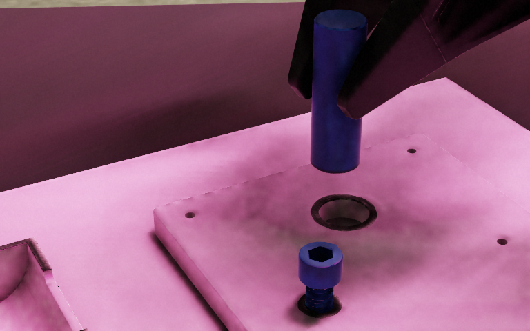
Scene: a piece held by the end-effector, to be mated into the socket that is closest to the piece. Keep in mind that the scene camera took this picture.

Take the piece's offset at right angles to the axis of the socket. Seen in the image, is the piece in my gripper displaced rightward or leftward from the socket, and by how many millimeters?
Leftward, 3.7 mm

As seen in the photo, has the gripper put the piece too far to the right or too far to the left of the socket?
It has put it too far to the left.

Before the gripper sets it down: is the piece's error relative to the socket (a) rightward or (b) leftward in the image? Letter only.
b

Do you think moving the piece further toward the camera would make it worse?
Yes

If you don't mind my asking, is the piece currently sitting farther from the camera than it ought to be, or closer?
closer
